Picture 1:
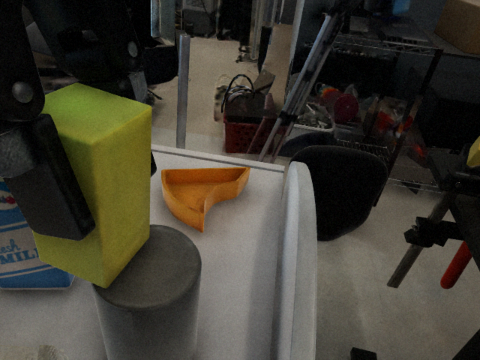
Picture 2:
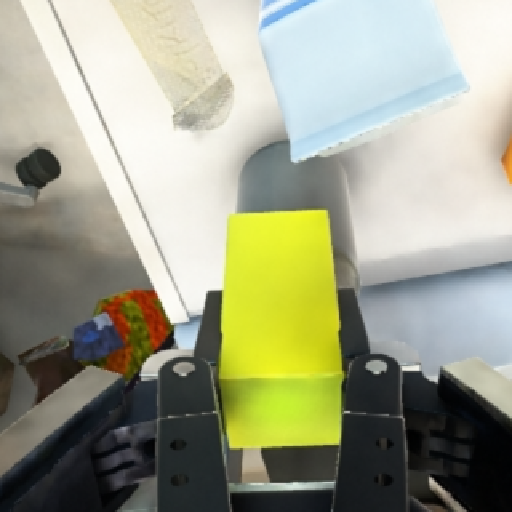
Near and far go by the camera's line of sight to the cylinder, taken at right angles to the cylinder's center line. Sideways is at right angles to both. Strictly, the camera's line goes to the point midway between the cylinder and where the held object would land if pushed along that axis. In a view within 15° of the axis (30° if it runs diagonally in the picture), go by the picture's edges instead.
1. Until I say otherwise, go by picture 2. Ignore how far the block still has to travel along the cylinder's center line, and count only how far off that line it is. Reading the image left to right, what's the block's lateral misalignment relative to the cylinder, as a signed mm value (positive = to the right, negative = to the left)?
-4 mm
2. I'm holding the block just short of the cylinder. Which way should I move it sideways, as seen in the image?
Right.
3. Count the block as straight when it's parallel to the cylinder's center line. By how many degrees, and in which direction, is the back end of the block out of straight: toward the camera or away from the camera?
3°, away from the camera
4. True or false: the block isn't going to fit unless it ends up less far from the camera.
False
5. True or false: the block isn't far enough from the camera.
True
